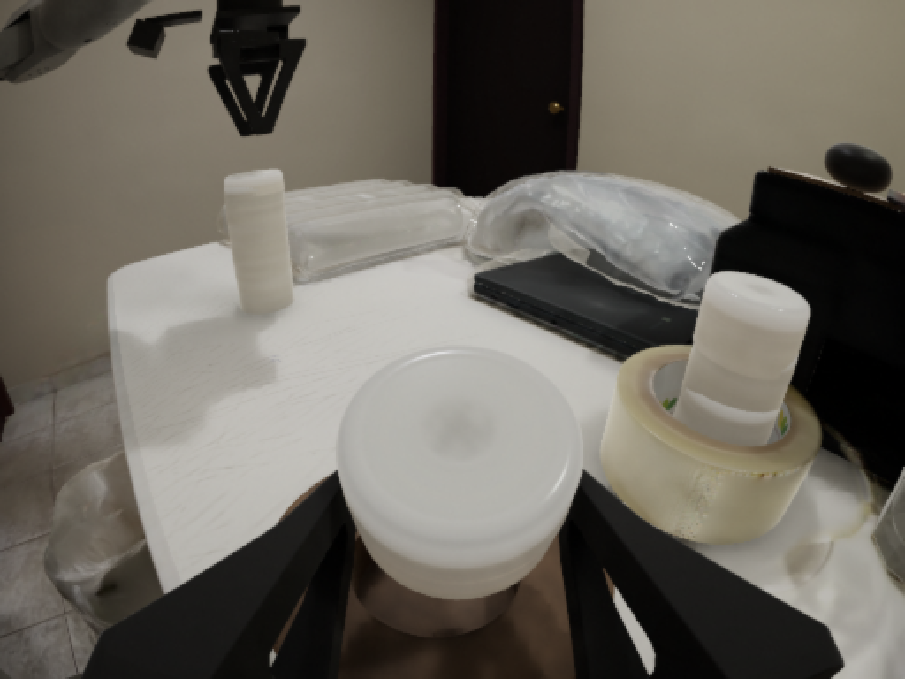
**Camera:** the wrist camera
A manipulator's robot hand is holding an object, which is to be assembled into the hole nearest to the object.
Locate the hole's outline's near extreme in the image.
(433, 637)

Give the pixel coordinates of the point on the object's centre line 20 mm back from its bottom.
(459, 464)

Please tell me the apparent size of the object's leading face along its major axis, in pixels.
201 px

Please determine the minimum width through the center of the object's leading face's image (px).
178 px

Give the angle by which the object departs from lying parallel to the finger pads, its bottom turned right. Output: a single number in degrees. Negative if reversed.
-0.1

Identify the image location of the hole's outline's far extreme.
(437, 500)

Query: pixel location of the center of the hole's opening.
(435, 561)

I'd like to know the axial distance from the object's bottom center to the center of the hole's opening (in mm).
33.3 mm

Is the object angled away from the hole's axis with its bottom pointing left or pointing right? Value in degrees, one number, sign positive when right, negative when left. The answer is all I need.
0.4

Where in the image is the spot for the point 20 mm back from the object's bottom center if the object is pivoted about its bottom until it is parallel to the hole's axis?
(459, 444)

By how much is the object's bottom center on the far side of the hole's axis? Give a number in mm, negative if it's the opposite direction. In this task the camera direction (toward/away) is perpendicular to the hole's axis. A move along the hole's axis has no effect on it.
-3.9

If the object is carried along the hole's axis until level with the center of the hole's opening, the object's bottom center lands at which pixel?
(454, 571)

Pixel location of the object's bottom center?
(457, 501)

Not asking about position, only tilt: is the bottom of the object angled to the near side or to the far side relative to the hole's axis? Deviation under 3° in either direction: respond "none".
Far side

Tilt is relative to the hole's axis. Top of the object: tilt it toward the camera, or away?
Away

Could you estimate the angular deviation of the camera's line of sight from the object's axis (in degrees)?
25.3°
